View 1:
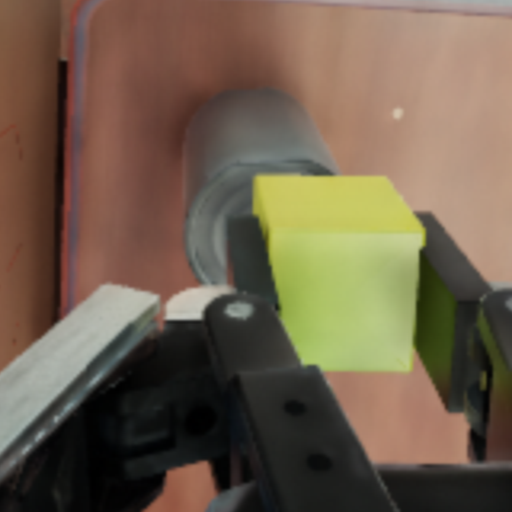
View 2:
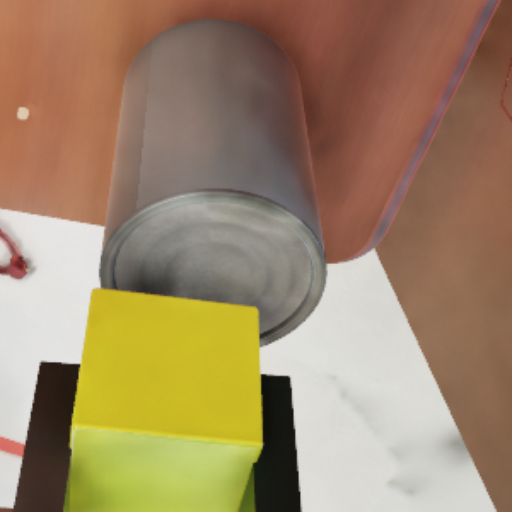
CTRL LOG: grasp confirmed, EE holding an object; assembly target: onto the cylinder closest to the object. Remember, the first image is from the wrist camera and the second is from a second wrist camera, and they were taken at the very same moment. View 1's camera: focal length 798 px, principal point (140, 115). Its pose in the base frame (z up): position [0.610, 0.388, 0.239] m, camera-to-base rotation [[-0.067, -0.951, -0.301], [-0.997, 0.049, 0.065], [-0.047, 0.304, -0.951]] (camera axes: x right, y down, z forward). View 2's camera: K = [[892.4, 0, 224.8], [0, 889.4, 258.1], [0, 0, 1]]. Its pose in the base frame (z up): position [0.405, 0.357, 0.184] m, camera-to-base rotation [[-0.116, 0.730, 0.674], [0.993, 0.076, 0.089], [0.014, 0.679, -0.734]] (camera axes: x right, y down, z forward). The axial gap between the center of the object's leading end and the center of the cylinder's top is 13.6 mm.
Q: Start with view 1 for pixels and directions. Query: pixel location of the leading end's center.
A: (316, 238)

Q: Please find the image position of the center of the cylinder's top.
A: (272, 237)

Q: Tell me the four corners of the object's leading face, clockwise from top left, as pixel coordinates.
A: (253, 173), (386, 175), (376, 300), (249, 298)

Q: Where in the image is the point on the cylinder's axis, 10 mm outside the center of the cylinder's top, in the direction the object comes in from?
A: (277, 256)

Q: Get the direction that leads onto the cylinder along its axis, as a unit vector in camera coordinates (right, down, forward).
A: [0.05, -0.30, 0.95]

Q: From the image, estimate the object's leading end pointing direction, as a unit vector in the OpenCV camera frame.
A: [0.04, -0.27, 0.96]

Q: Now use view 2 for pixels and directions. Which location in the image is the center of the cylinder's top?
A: (213, 278)

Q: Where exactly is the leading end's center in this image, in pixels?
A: (165, 350)

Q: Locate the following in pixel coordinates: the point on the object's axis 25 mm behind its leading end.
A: (157, 469)

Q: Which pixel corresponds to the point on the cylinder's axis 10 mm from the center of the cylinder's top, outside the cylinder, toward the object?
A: (213, 316)

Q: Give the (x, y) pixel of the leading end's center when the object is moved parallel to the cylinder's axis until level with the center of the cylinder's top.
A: (167, 297)

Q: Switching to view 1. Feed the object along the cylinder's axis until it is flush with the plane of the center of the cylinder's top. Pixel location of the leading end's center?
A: (307, 212)

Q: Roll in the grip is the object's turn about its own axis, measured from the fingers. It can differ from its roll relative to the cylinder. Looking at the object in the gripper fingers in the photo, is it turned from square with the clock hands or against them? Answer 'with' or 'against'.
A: with

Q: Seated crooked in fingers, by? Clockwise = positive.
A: +2°

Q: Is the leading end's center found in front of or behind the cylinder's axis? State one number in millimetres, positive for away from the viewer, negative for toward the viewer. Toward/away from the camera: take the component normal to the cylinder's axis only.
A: -3.9

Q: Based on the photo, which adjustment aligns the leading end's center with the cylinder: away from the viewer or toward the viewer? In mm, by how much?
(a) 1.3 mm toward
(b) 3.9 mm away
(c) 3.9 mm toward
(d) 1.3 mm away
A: b

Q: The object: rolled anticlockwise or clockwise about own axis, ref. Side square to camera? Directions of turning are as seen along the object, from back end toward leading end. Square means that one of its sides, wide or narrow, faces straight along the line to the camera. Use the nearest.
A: Clockwise

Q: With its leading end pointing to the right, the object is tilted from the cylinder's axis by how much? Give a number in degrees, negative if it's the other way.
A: -1

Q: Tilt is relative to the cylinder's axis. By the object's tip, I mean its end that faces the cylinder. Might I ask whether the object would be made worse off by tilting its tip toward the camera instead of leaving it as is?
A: No

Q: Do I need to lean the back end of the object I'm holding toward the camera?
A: No.
